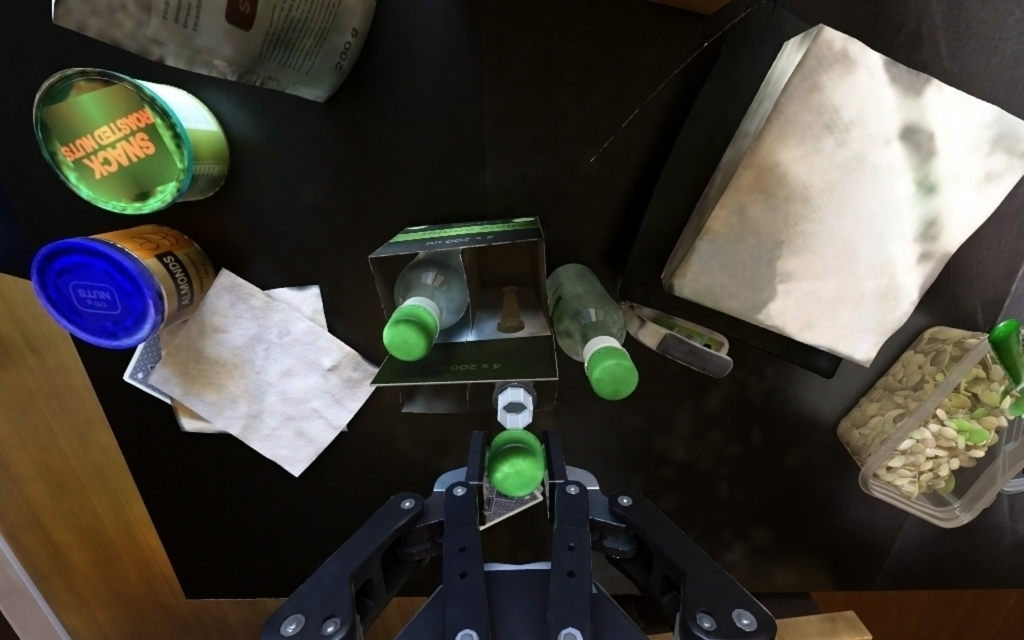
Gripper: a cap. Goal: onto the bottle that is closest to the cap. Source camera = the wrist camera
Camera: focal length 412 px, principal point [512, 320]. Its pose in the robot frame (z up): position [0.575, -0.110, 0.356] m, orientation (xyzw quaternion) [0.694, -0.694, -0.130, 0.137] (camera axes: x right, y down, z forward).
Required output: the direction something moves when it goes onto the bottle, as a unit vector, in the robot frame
[0.00, 0.00, -1.00]
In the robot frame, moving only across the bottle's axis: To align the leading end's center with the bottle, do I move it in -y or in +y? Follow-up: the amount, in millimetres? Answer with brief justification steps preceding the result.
Move right ≈ 0.2 mm, along [0.03, -1.00, 0.00]
Move away from the camera ≈ 1.8 mm, along [-1.00, -0.03, 0.00]
y: 0.2 × -1.0 + 1.8 × -0.03 = -0.3 mm
Final answer: -y, 0.3 mm
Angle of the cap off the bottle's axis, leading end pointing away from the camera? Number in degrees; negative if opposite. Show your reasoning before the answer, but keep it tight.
Leading end at [515, 454]
10 mm back along its center line: [516, 463]
If it were straight, that would be at [516, 469]
The difference has a component of 4.7 px towards the camera
At about 1.76 px/mm, that's 4.7 / 1.76 = 2.7 mm
Its tail end leans asin(2.7 / 10) = 16° that way, so its leading end points away from the camera
Final answer: +16
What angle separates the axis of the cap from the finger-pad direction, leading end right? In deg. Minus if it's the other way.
0
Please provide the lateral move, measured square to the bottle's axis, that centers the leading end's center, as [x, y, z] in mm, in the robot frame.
[-1.8, -0.3, 0.0]
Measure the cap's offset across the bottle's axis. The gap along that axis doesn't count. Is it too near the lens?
Yes
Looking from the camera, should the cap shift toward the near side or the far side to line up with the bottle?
Far side
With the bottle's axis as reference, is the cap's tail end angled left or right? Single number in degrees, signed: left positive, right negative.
0
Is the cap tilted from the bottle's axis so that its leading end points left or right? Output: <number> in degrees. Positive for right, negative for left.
0
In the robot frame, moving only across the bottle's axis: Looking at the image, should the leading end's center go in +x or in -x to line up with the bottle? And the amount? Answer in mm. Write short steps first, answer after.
Move right ≈ 0.2 mm, along [0.03, -1.00, 0.00]
Move away from the camera ≈ 1.8 mm, along [-1.00, -0.03, 0.00]
x: 0.2 × 0.03 + 1.8 × -1.0 = -1.8 mm
Final answer: -x, 1.8 mm
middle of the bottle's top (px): [515, 414]
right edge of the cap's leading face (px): [542, 453]
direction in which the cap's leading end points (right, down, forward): [0.00, -0.11, 0.99]
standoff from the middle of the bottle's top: 34.6 mm
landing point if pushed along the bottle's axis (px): [514, 412]
